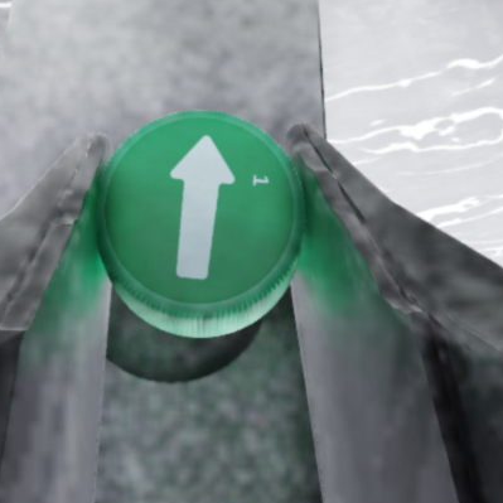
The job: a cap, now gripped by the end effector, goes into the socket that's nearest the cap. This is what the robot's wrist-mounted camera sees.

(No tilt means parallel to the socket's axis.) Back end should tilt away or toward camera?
away

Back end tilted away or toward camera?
toward

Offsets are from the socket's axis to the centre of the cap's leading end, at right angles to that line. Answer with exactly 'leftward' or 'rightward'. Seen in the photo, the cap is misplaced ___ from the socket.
rightward

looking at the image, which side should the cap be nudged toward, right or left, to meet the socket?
left
